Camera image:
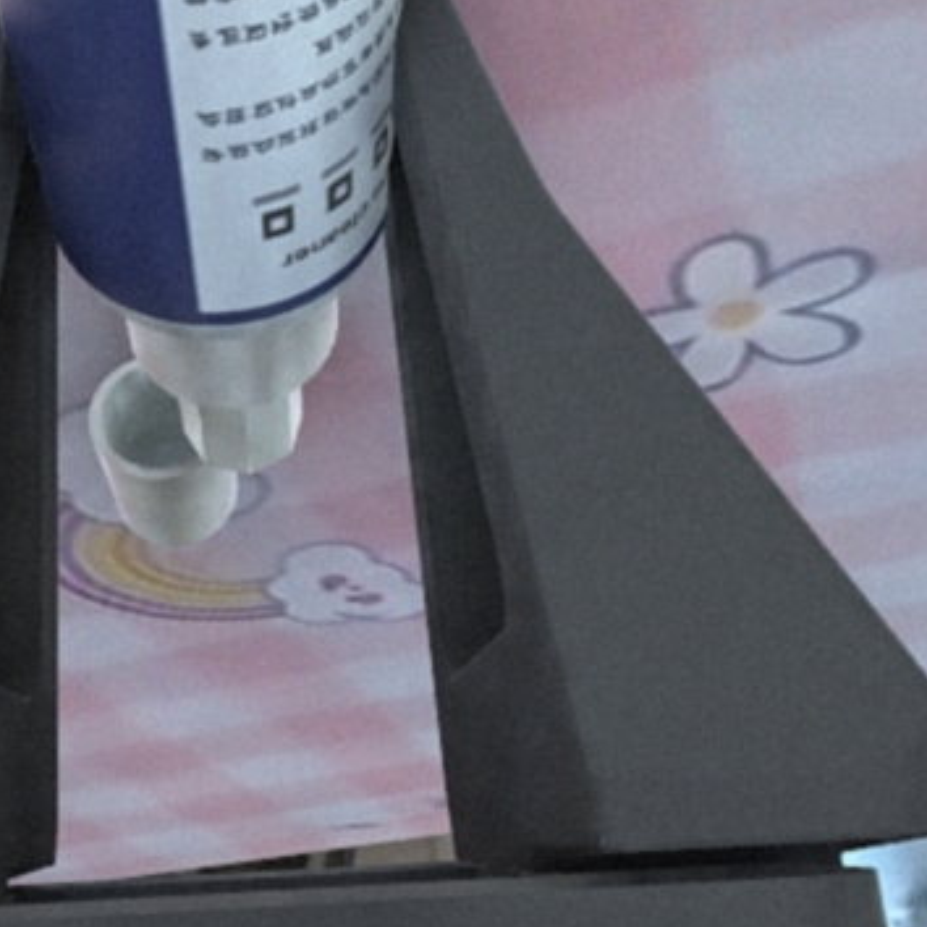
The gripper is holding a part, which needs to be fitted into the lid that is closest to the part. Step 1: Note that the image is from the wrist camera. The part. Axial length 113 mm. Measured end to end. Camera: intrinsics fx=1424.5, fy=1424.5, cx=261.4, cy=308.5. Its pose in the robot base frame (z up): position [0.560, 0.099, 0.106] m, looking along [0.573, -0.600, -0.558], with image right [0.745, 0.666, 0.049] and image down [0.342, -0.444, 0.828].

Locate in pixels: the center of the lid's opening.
(161, 414)
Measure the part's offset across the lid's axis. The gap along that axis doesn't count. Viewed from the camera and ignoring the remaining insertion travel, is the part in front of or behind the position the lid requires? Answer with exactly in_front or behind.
in_front
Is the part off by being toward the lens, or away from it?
Toward the lens, 9.2 mm.
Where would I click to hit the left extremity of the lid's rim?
(100, 424)
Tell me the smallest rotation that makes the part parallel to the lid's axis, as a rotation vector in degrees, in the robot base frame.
[1, 1, 0]
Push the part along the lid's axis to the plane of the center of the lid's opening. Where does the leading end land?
(247, 465)
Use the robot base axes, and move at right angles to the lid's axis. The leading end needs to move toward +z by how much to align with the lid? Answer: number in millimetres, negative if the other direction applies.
-8.0
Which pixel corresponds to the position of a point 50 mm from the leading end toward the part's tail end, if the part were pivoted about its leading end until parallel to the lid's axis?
(212, 145)
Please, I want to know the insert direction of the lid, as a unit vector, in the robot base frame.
[0.70, -0.72, 0.00]
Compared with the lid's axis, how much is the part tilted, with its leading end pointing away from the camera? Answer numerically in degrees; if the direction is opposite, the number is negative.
-2
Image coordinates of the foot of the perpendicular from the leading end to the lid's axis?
(152, 370)
